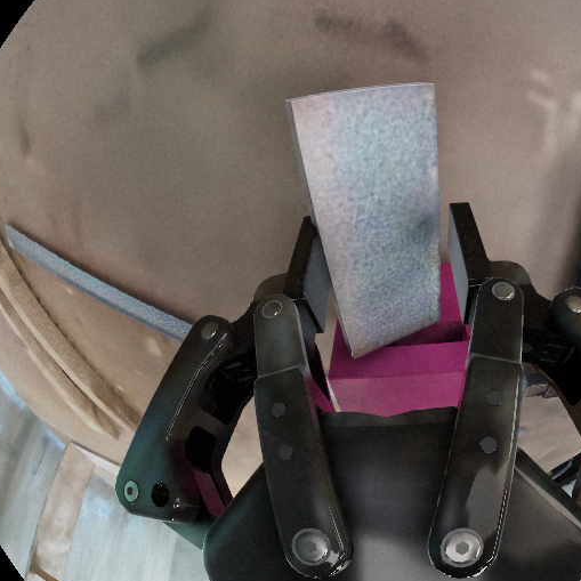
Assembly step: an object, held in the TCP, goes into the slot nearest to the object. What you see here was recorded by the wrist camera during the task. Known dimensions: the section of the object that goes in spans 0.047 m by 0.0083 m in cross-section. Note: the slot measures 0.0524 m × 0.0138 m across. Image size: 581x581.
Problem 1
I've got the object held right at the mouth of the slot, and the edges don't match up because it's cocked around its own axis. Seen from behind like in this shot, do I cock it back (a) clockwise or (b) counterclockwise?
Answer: a
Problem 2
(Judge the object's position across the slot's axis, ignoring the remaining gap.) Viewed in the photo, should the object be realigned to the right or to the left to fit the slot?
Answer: Right
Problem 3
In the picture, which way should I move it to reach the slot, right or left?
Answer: right
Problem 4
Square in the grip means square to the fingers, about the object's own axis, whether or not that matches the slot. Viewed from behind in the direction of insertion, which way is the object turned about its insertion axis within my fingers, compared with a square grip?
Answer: Anticlockwise
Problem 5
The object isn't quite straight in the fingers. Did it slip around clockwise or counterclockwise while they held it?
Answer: It slipped around counterclockwise, 27 degrees.
